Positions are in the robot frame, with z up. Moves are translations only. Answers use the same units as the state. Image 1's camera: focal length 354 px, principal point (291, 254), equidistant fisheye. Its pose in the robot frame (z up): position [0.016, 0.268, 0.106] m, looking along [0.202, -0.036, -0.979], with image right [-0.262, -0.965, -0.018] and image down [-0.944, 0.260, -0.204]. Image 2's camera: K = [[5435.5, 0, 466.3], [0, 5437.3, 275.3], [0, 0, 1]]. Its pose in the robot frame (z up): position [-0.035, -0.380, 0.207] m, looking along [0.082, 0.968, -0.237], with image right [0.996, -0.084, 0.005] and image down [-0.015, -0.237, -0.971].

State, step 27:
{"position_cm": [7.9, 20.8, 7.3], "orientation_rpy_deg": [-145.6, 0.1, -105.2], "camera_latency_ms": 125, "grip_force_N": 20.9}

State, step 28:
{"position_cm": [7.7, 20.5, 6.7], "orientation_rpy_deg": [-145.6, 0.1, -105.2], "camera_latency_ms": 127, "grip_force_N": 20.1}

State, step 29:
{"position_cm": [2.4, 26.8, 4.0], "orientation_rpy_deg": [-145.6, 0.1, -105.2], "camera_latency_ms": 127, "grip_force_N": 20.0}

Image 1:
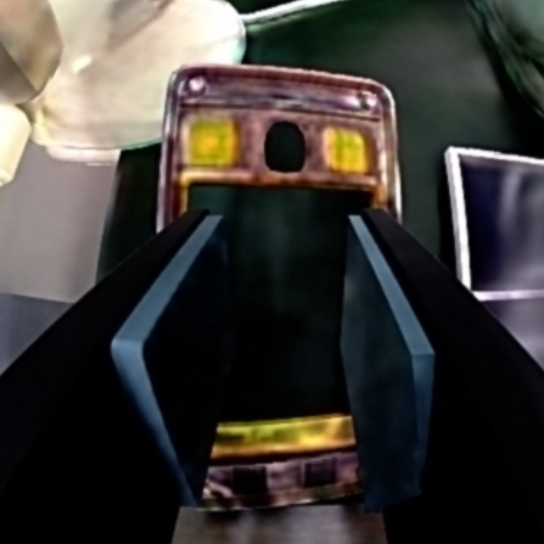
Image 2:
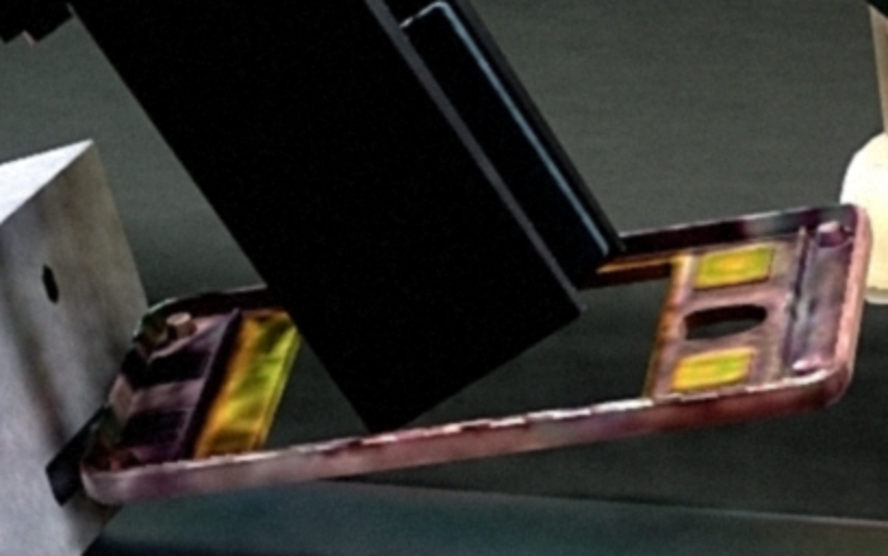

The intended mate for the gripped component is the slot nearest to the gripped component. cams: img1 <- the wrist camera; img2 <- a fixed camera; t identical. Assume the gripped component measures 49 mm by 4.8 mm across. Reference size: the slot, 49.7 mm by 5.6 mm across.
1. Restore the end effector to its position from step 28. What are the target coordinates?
[7.7, 20.5, 6.7]

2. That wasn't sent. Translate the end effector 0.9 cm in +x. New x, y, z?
[3.3, 26.8, 4.0]
